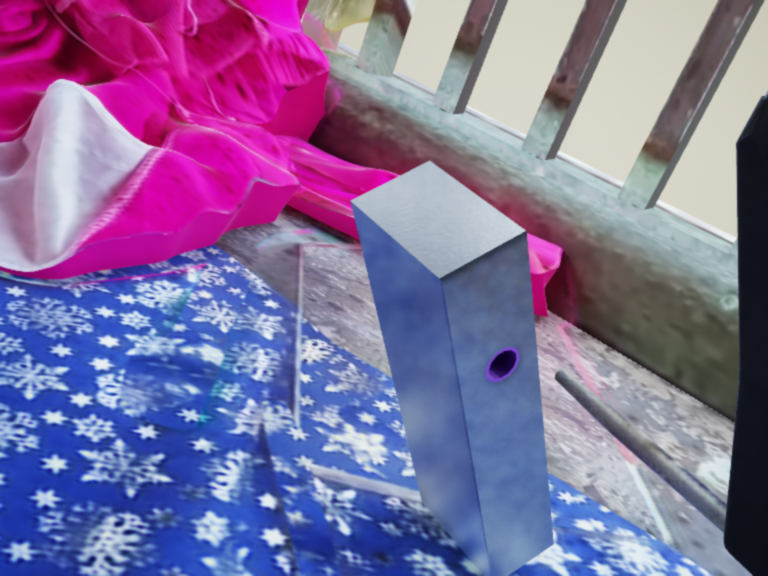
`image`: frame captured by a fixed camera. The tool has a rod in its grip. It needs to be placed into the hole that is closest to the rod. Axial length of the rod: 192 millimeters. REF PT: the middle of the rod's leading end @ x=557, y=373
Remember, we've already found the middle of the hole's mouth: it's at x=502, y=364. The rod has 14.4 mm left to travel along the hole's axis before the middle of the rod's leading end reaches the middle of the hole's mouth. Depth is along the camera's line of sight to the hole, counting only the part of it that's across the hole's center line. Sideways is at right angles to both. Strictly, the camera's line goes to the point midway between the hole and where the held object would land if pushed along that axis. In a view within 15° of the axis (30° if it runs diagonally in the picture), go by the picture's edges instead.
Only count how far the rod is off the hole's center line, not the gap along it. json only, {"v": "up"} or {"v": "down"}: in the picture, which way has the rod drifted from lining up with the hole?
{"v": "up"}

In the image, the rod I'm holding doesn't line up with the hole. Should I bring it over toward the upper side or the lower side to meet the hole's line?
lower
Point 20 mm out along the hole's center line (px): x=557, y=414

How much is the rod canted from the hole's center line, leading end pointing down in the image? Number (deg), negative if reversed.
0.0

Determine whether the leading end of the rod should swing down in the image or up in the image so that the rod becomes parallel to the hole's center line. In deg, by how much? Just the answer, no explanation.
0.0 deg
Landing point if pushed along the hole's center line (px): x=517, y=338
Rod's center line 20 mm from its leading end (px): x=619, y=427
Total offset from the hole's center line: 7 mm
